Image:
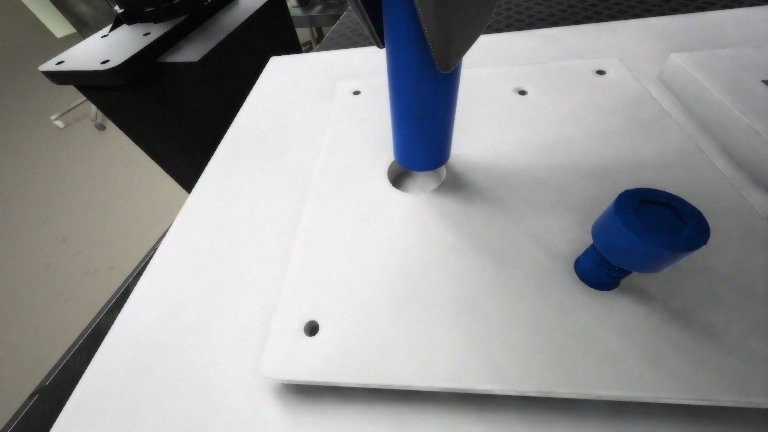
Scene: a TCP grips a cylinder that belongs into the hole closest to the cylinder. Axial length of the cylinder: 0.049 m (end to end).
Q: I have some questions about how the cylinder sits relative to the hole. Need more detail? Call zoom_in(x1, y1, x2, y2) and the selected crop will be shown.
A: zoom_in(320, 0, 580, 260)
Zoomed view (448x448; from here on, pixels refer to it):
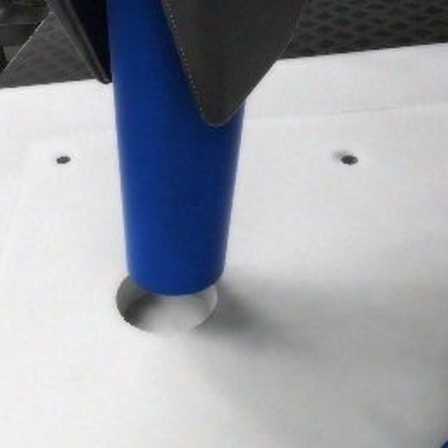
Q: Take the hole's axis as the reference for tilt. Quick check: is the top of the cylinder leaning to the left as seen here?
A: No.
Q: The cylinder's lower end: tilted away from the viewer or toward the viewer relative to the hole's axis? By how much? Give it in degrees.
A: Toward, 3°
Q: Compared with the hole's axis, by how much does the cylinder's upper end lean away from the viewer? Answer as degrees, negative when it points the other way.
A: 3
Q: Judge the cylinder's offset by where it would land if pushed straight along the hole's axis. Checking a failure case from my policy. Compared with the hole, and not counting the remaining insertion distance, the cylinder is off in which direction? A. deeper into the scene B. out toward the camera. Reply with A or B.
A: A
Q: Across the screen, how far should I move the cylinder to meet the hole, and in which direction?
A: 2 mm to the left
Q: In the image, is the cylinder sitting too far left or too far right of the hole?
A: Right
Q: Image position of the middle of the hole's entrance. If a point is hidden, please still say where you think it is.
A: (165,295)
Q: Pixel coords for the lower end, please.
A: (175,264)
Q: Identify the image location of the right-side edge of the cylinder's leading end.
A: (224,263)
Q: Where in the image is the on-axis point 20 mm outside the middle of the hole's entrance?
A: (162,192)
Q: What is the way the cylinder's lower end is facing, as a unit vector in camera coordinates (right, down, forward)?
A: [0.09, 0.61, 0.78]
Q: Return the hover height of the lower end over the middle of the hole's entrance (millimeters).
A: 6 mm
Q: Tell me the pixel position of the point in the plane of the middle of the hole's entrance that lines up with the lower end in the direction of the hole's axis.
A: (175,290)
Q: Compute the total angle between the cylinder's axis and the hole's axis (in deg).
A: 3°
